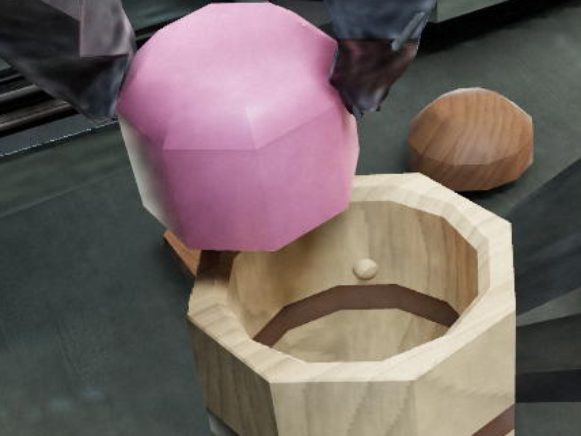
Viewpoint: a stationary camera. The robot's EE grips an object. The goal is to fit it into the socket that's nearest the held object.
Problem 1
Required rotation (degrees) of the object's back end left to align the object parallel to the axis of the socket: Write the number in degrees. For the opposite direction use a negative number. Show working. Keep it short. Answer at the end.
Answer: Bottom at (257, 203)
20 mm back along its center line: (232, 80)
If it were straight, that would be at (236, 71)
The difference has a component of 4.9 px left
At about 8.17 px/mm, that's 4.9 / 8.17 = 0.6 mm
Its back end leans asin(0.6 / 20) = 2° that way, so its bottom points right
Answer: -2
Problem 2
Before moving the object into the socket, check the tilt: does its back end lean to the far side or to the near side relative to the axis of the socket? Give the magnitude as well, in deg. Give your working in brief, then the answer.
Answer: Bottom at (257, 203)
20 mm back along its center line: (232, 80)
If it were straight, that would be at (236, 71)
The difference has a component of 8.2 px to the near side
At about 4.14 px/mm, that's 8.2 / 4.14 = 2.0 mm
Its back end leans asin(2.0 / 20) = 6° that way, so its bottom points to the far side
Answer: 6 deg to the near side
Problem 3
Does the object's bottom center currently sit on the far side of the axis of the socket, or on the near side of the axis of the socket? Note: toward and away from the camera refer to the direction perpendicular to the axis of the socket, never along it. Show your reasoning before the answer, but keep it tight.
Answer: Bottom at (257, 203), socket at (350, 269)
Gap along the axis ≈ 6.3 mm
Pushed straight in, it lands at (262, 241)
Its miss has a component of 39.5 px to the far side
Scale that way ≈ 4.6 px/mm
Offset = 39.5 / 4.6 = 8.6 mm
Answer: Far side
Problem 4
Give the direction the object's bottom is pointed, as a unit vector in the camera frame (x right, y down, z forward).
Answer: [0.13, 0.66, 0.74]
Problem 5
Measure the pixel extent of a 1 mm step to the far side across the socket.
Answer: 4.8
